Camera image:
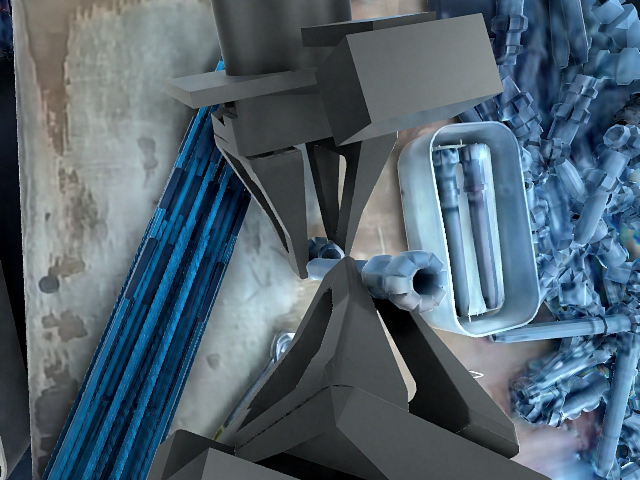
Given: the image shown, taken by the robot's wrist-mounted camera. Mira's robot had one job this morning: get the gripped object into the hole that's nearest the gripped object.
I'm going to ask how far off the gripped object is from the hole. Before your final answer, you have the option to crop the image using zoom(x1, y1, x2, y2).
zoom(240, 190, 360, 310)
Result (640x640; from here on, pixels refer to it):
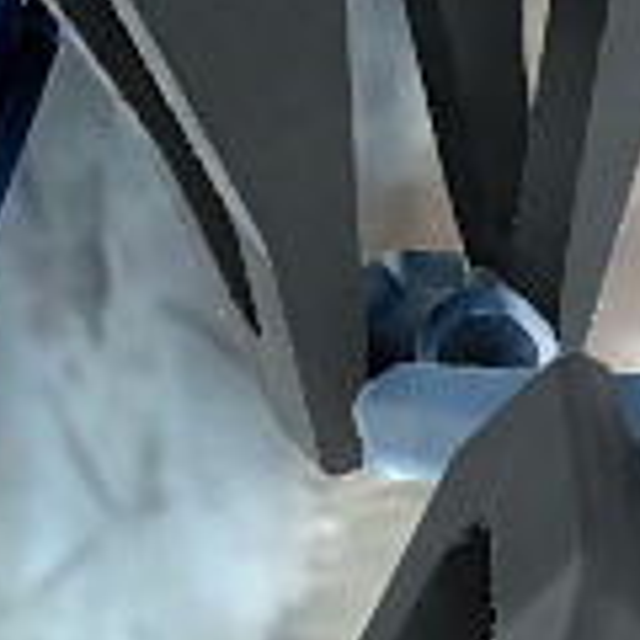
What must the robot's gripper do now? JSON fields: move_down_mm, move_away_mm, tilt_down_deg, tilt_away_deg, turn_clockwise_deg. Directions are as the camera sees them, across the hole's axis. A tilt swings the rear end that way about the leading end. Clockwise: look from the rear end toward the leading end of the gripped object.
{"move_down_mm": -4.6, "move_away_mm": 9.8, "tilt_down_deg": -1, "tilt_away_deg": 0, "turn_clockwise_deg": 0}
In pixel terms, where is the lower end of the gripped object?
[389, 413]
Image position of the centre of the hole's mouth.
[487, 367]
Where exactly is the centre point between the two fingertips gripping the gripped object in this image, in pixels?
[613, 428]
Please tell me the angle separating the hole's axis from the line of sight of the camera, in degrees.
21
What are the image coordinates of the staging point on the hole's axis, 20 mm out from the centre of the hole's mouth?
[571, 367]
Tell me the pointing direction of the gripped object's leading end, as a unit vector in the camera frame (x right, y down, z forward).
[-0.33, 0.02, 0.94]
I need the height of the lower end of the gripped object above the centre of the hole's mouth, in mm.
1.4
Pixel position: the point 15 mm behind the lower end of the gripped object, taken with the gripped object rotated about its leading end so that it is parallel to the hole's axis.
[446, 417]
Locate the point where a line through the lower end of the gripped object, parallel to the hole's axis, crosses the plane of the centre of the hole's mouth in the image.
[384, 413]
